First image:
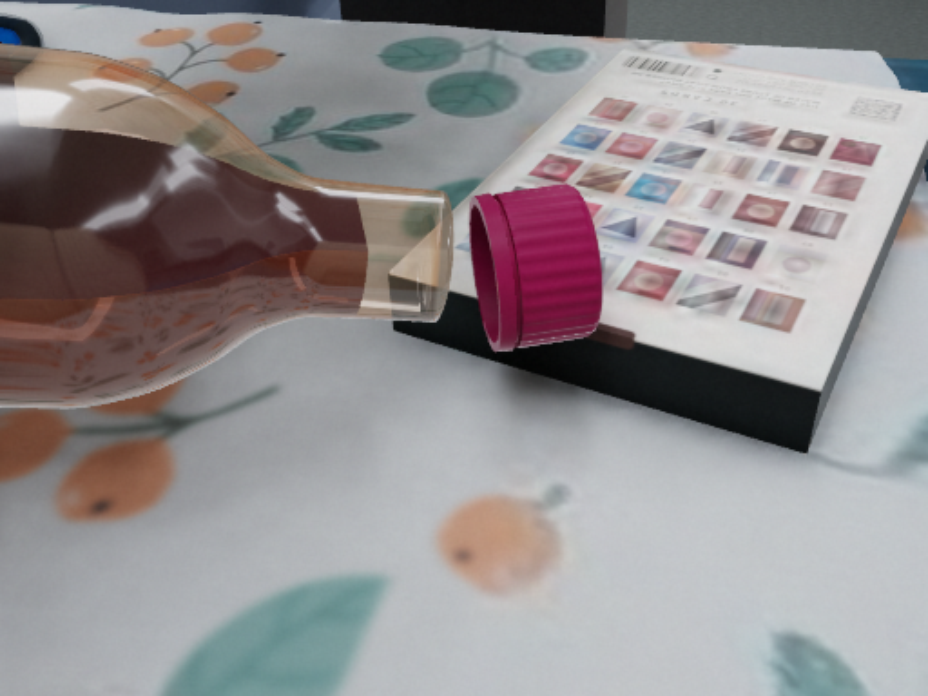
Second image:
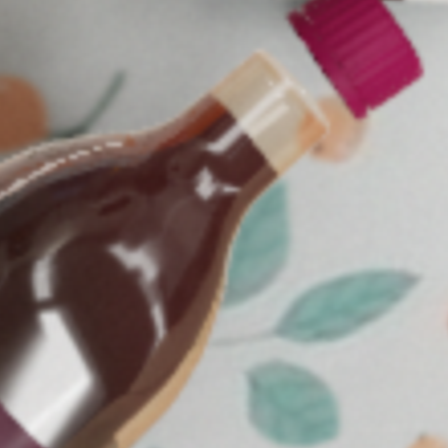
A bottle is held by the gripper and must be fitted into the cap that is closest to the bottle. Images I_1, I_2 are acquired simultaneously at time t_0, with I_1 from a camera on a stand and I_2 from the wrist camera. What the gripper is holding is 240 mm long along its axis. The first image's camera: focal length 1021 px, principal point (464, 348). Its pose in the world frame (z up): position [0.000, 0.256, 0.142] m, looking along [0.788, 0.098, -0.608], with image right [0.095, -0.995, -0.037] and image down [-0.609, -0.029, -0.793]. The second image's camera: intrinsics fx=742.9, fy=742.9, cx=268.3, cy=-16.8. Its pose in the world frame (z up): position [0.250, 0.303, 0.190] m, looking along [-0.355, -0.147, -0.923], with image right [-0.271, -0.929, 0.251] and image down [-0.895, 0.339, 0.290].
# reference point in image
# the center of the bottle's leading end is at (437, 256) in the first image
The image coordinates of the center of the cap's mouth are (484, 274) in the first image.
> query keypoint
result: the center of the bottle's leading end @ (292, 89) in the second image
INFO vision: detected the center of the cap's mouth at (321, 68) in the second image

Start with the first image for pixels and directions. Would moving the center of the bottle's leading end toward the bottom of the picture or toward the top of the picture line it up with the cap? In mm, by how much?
5 mm down
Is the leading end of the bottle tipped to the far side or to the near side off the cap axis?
far side
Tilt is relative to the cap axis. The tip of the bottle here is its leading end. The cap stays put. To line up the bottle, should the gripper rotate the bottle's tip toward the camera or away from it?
Rotate the tip 8° toward the camera.
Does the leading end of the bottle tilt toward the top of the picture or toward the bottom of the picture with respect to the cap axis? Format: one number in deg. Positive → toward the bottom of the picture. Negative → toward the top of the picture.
12
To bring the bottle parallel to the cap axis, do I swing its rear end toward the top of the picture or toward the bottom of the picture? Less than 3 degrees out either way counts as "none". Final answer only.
down
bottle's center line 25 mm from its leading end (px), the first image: (307, 247)
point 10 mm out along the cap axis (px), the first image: (434, 282)
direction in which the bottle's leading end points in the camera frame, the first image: [0.96, 0.04, 0.27]
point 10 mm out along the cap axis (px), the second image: (288, 92)
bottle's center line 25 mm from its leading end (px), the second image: (213, 163)
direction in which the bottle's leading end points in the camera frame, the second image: [0.73, -0.63, 0.25]
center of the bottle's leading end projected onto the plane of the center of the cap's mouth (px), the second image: (322, 68)
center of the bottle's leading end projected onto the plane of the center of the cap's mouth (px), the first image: (481, 250)
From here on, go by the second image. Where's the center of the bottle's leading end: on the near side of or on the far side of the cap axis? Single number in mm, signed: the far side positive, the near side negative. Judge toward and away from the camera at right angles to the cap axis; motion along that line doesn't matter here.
-5
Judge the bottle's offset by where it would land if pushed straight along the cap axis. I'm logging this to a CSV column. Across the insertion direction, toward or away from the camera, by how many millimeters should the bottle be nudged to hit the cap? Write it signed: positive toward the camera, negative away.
-5
